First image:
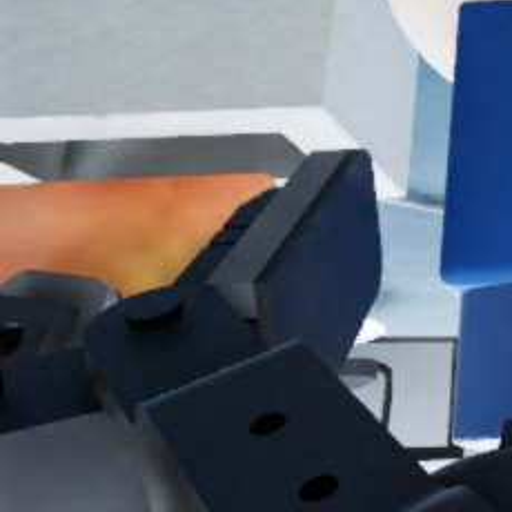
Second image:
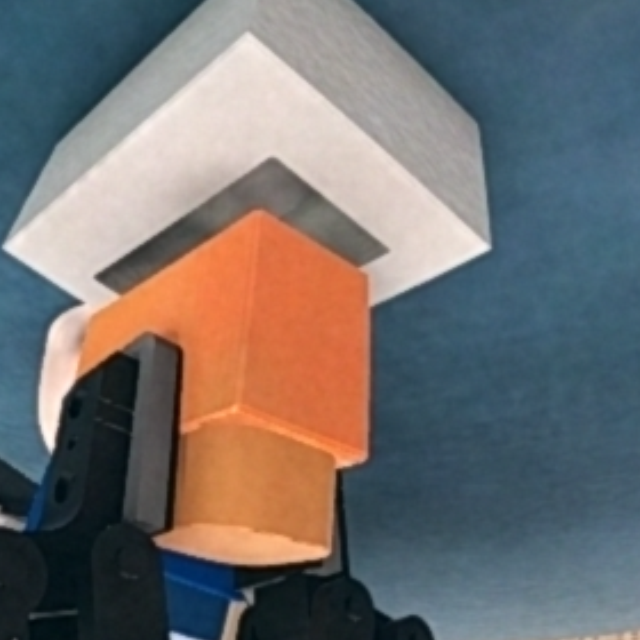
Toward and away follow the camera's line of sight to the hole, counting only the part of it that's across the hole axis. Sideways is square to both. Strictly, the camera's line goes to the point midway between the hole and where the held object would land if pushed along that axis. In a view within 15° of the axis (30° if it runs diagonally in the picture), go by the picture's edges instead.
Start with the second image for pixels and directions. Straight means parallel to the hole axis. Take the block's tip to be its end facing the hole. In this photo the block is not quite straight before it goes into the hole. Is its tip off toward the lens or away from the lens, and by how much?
Toward the lens, 2.9°
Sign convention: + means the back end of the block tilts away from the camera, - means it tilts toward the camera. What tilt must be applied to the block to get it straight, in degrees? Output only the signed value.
-2.9
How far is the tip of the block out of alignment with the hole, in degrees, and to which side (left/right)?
5.4 degrees, left
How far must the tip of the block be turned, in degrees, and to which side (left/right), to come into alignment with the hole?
5.4 degrees, right
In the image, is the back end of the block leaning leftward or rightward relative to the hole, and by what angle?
Rightward, 5.4°
